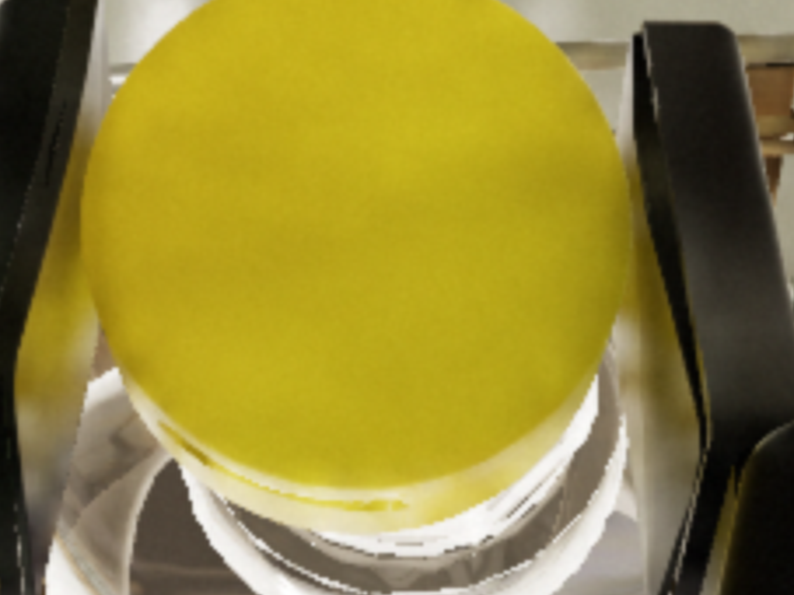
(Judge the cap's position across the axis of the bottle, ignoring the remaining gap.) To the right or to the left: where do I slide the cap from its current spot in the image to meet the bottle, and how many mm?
To the right, 4.0 mm
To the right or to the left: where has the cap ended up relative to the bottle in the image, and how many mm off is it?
To the left, 4.0 mm
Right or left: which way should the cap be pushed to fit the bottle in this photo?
It should be pushed to the right.
